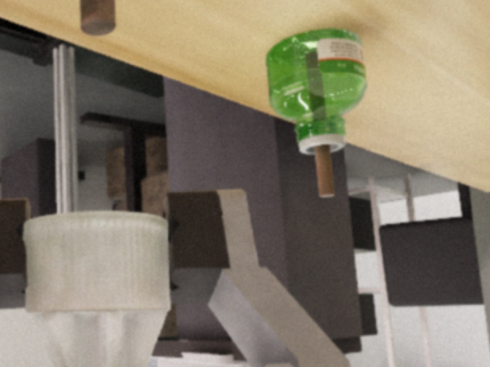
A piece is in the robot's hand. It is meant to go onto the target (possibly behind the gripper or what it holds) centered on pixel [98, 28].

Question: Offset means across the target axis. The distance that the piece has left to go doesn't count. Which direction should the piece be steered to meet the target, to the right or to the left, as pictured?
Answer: It should be steered to the right.
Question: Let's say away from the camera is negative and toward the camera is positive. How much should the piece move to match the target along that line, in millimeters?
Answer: +8.1 mm
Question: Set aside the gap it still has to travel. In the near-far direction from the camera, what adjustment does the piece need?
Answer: Move it nearer the camera.
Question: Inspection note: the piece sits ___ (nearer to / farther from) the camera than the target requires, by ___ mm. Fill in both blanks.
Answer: Farther from, 8.1 mm
